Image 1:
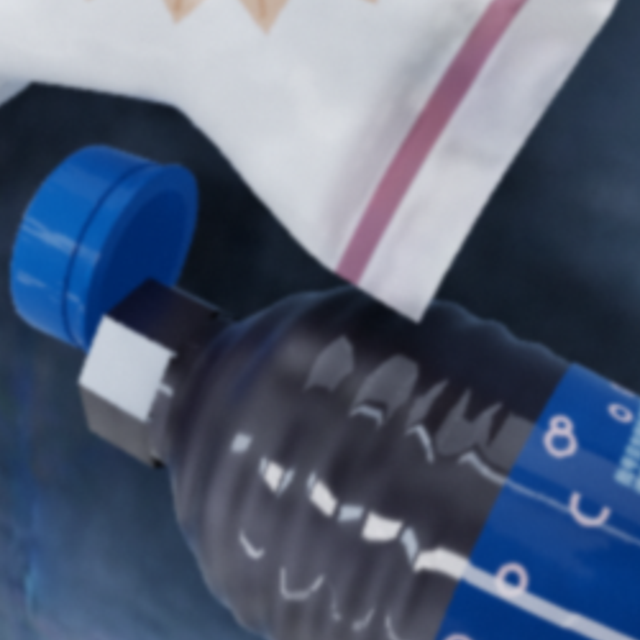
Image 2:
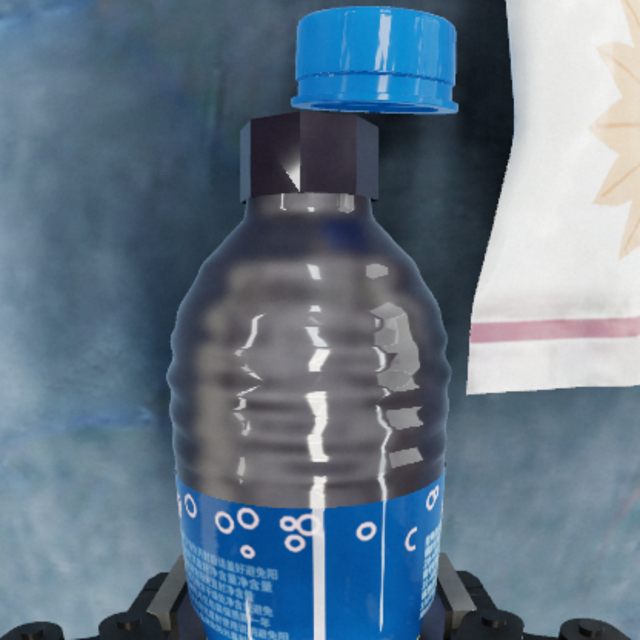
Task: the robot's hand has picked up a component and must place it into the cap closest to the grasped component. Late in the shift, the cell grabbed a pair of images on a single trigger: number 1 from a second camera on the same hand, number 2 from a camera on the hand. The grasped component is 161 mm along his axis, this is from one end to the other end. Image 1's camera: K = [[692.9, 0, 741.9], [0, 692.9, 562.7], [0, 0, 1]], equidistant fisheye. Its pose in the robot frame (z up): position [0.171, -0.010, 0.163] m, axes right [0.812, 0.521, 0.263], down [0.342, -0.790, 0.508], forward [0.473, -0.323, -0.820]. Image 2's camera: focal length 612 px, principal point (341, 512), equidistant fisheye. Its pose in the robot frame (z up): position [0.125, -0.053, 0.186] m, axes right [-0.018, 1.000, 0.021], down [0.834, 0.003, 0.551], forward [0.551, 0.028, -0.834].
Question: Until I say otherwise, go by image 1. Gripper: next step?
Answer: Tilt the component's rear end 3° up in the image and 10° farther from the camera, pivoting on its leading end. Move the component 13.4 mm up in the image and 0.6 mm closer to the camera. Then slide it straight in.
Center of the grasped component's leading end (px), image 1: (133, 356)
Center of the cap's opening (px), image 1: (143, 266)
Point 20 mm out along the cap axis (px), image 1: (242, 306)
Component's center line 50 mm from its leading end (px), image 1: (386, 488)
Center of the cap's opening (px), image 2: (374, 107)
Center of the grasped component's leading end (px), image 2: (308, 127)
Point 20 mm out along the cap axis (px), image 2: (371, 202)
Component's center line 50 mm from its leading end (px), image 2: (309, 377)
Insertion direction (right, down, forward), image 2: [0.02, -0.83, -0.55]
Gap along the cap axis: 4.7 mm
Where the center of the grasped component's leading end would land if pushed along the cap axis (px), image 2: (308, 104)
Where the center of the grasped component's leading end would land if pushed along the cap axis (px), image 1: (111, 347)
